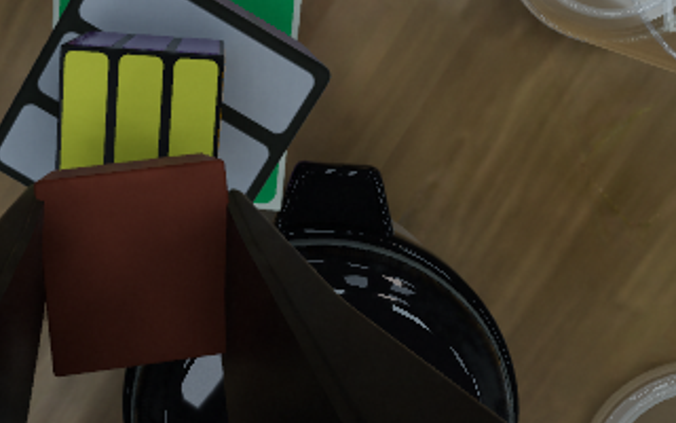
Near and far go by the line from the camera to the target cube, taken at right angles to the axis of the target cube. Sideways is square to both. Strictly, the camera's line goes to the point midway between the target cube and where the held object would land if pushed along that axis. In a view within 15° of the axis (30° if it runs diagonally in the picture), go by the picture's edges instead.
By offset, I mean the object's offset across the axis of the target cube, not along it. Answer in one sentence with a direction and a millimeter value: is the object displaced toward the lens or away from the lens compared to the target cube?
It is displaced 15 mm away from the lens.

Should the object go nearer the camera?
Yes

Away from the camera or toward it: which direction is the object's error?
Away from the camera.

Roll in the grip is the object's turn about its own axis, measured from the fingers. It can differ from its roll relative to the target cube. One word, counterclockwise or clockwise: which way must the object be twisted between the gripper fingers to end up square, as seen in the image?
clockwise

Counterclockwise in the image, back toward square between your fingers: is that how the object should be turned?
No

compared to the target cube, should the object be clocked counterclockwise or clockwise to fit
clockwise

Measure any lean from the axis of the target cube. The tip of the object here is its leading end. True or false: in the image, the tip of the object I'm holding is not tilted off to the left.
False

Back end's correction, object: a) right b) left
b

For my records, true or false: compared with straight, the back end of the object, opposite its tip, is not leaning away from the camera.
True

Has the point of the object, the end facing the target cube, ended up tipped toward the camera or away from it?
Away from it

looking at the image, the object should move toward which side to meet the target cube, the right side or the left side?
the left side

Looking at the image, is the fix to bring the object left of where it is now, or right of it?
The fix is to bring it left.
